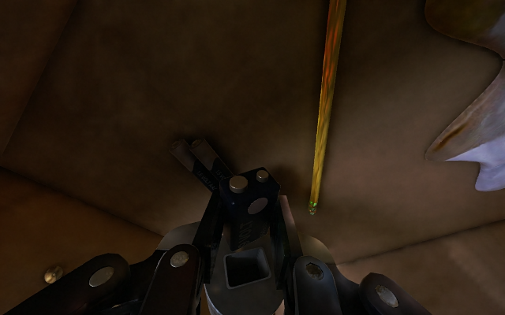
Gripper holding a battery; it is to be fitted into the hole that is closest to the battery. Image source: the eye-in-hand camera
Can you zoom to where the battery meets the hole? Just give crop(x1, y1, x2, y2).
crop(140, 135, 320, 315)
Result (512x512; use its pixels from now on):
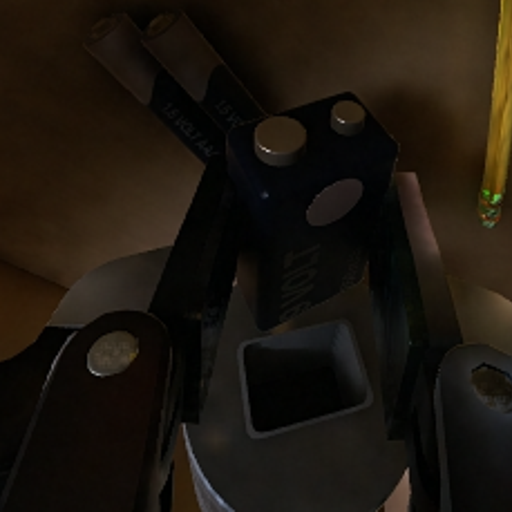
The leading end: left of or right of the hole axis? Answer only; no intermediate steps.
Left
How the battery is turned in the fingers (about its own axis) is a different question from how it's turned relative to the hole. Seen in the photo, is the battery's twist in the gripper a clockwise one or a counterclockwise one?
It's a counterclockwise twist.
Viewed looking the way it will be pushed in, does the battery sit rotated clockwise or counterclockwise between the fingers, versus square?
counterclockwise
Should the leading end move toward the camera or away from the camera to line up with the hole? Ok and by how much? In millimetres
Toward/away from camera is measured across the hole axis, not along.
8.1 mm toward
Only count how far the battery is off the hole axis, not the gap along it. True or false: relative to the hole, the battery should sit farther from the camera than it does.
False
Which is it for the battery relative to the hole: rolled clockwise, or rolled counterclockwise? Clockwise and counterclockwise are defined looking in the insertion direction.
Counterclockwise
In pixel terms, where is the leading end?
[297, 275]
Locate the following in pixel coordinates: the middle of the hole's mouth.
[303, 373]
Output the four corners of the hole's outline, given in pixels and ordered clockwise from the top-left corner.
[241, 345], [345, 321], [369, 402], [253, 435]
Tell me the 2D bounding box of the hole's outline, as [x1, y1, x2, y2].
[241, 321, 369, 435]
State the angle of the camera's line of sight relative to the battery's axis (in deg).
29
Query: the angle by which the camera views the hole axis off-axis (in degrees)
20
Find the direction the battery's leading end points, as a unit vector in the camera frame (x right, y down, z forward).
[-0.09, 0.79, 0.60]
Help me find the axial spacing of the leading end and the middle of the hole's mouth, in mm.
29.6
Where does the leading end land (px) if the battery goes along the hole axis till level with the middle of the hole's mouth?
[288, 334]
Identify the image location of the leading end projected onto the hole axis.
[316, 317]
